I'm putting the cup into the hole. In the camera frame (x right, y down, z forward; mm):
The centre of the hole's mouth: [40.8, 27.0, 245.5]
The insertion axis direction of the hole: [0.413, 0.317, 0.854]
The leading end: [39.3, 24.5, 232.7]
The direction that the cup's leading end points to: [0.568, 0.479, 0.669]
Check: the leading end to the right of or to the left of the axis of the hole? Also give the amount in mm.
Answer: Right, 4 mm
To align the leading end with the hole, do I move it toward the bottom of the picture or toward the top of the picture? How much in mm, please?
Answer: Up, 2 mm
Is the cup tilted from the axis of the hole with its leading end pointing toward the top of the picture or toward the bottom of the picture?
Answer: Down
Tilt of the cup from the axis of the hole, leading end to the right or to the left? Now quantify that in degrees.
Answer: Right, 11°
